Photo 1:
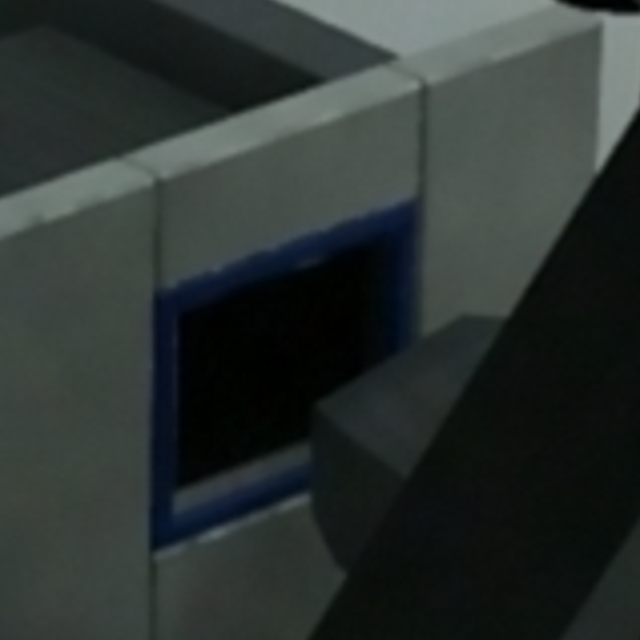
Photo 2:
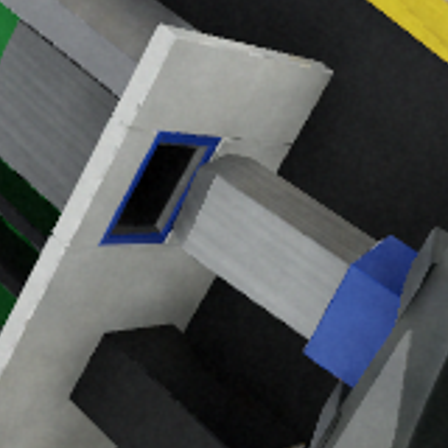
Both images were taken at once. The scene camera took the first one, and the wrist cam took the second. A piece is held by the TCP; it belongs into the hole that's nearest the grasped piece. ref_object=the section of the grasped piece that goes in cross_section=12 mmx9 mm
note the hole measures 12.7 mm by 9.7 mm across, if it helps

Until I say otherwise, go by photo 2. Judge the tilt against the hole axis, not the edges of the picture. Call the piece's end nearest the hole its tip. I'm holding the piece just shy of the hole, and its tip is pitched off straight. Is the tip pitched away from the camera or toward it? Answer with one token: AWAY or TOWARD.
TOWARD

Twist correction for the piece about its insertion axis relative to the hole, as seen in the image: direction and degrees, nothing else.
clockwise 12°

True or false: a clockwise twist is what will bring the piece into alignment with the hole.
True

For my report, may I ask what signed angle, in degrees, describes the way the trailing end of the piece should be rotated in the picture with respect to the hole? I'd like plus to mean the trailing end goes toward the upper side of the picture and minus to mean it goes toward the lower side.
-5°

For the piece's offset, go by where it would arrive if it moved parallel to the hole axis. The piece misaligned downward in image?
No

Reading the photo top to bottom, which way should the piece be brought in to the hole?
Toward the bottom
